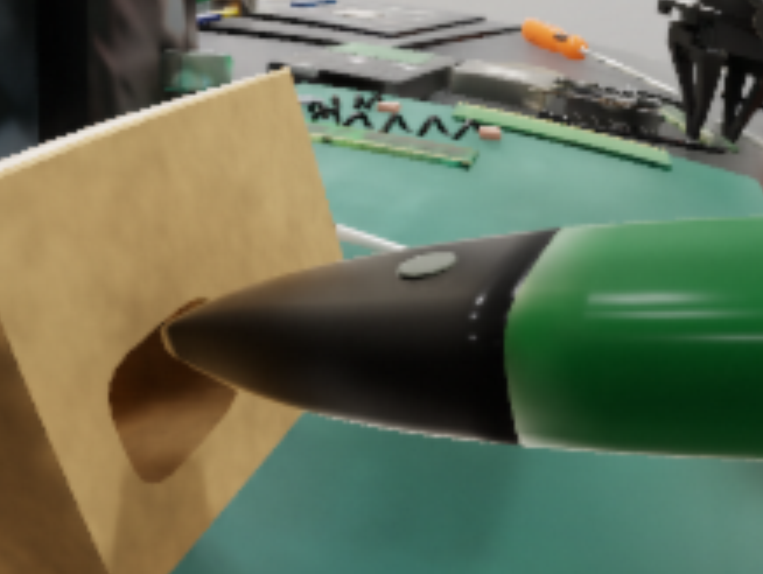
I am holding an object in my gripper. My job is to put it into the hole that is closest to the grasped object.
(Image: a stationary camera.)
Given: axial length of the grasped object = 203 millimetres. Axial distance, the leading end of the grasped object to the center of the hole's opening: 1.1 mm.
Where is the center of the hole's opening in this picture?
x=180, y=386
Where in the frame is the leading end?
x=170, y=336
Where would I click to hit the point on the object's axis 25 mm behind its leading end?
x=397, y=330
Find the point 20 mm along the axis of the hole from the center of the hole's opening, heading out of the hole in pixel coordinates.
x=360, y=375
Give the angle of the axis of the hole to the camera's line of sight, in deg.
53
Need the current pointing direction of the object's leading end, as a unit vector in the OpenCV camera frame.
[-0.76, -0.02, 0.65]
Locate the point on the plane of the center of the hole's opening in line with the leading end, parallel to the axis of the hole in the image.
x=162, y=337
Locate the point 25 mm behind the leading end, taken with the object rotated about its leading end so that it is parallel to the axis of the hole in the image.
x=410, y=312
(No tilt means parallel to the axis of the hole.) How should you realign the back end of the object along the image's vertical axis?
Tilt it up
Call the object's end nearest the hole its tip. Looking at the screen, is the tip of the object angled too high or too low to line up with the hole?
Too high
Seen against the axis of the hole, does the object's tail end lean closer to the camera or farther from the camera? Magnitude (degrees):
7° closer
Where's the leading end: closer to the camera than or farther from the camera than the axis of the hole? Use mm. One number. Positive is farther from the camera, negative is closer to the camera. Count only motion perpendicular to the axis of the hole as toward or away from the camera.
-2
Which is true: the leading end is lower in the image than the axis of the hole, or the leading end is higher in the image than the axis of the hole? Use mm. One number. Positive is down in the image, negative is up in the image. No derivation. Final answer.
-5
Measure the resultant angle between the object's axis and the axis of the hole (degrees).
7
